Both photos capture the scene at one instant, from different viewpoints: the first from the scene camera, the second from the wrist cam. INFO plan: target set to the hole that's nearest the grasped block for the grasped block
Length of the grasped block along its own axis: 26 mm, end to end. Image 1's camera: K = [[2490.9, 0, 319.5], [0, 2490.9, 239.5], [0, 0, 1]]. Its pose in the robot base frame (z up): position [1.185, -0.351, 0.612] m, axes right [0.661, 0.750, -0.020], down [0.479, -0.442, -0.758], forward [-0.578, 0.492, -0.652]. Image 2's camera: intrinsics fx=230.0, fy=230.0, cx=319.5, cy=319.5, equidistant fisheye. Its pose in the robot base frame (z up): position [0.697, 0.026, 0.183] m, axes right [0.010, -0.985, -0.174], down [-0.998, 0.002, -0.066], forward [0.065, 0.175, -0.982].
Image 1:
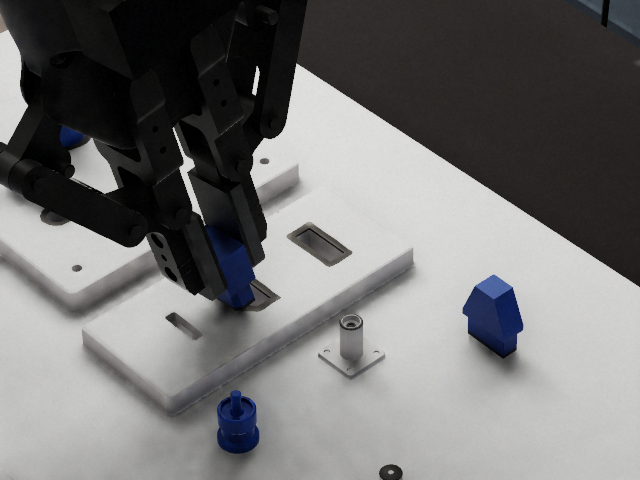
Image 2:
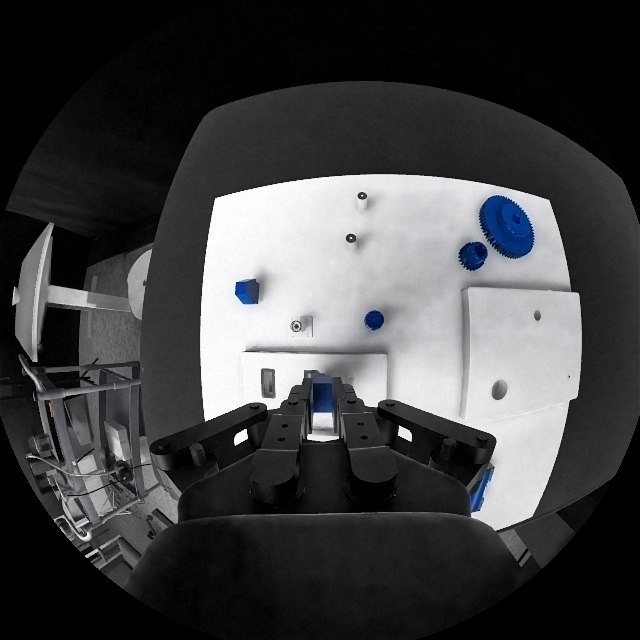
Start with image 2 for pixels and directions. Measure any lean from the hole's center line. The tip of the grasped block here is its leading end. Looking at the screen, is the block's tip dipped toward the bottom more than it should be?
No

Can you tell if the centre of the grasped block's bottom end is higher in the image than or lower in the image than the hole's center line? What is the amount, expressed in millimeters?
2.5 mm higher

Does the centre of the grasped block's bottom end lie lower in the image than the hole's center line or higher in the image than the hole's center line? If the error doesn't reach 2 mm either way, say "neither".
Higher

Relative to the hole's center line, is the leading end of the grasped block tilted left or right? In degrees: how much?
10° left

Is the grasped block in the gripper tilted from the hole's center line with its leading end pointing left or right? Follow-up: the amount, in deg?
10° left

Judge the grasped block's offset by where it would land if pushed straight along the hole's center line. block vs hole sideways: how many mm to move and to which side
6.9 mm, left

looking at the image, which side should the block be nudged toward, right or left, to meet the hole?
left

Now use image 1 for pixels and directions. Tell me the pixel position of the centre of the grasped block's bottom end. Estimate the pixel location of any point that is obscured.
(233, 297)

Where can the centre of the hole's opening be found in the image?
(243, 291)

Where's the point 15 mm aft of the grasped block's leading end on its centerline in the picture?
(221, 266)

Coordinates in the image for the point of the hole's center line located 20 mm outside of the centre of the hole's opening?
(241, 249)

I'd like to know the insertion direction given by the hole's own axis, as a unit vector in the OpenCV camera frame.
[0.02, 0.76, 0.65]

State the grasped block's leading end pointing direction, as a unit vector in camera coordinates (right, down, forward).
[0.25, 0.74, 0.63]

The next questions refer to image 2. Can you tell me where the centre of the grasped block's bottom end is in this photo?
(322, 383)

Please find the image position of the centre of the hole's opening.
(313, 385)

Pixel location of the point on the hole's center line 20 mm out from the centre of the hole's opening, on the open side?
(307, 392)

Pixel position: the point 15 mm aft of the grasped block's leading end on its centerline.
(322, 391)

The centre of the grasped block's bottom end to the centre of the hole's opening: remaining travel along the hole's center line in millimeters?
2.8 mm

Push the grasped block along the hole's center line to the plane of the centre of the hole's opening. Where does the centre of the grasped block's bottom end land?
(322, 382)

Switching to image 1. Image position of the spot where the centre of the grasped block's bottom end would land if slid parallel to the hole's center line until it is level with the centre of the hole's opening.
(233, 303)
